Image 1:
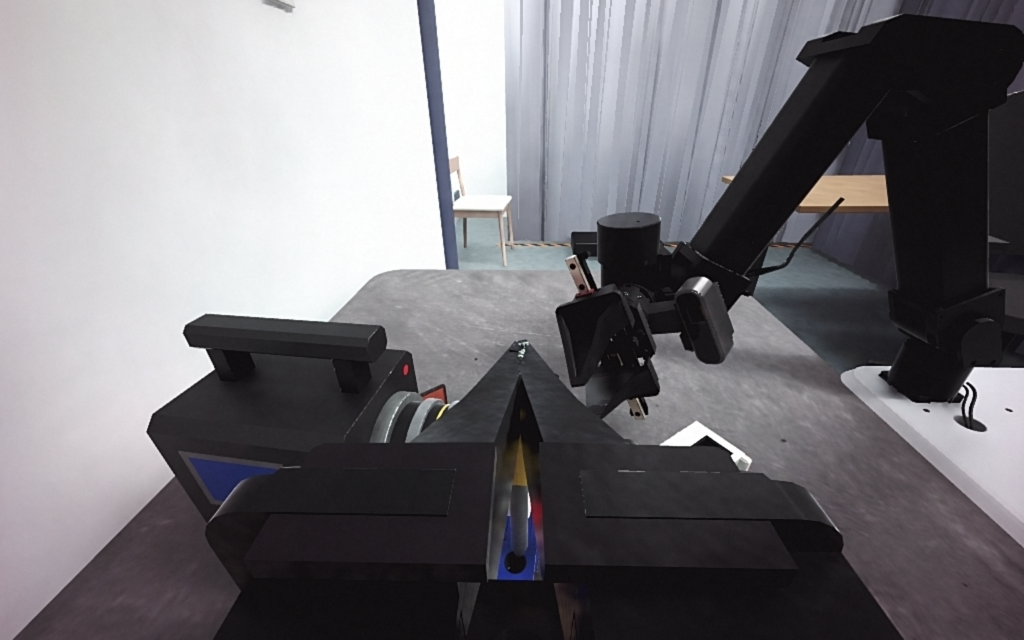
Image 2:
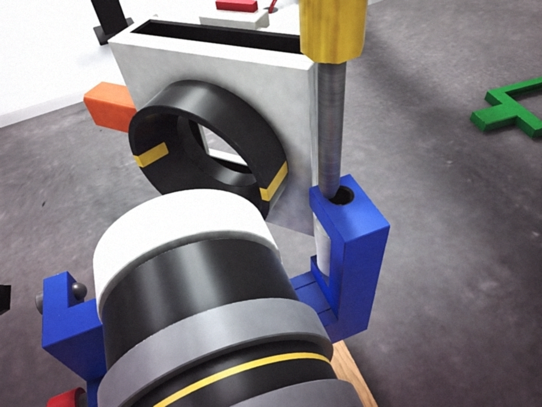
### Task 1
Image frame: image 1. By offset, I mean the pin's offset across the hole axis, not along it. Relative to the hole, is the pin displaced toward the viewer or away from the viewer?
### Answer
Away from the viewer
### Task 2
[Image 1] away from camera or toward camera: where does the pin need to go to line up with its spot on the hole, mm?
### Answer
toward camera, 3.6 mm
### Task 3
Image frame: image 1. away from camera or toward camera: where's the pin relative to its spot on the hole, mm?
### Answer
away from camera, 3.6 mm
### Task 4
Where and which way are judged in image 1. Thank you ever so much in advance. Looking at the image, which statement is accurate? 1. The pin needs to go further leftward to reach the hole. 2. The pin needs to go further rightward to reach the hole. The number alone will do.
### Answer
1
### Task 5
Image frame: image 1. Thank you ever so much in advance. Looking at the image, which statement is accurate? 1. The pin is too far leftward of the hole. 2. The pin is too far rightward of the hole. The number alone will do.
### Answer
2
